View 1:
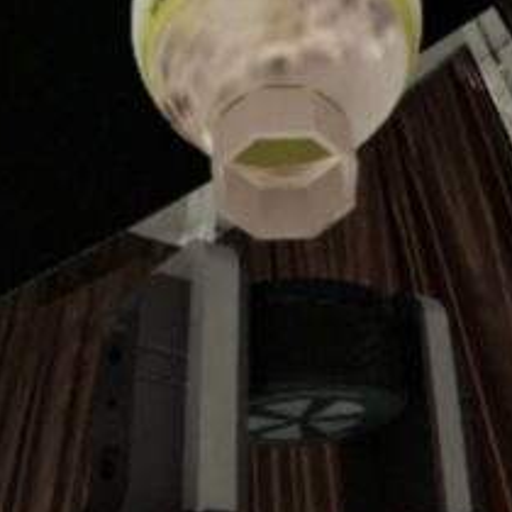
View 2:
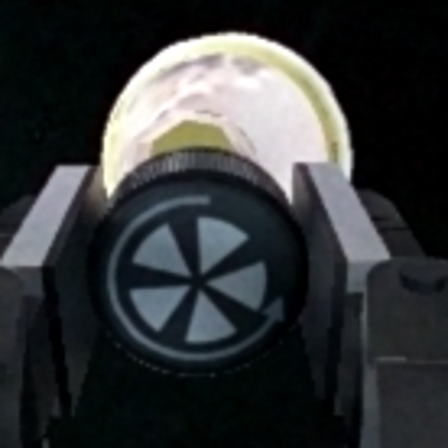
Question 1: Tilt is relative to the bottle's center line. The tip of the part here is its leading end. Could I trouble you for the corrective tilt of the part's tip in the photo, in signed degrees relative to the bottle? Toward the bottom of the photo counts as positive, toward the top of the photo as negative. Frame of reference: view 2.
+9.4°
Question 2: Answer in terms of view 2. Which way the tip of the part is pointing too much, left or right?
It points too much to the left.
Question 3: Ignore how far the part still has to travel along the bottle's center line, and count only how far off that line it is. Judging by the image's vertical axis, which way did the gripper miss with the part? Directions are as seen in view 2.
Down
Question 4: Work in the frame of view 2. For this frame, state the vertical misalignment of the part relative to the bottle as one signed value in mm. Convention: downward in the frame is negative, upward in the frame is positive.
-9 mm
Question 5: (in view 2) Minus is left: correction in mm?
-6 mm
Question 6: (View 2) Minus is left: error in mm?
6 mm
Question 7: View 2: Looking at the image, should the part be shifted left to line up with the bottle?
Yes
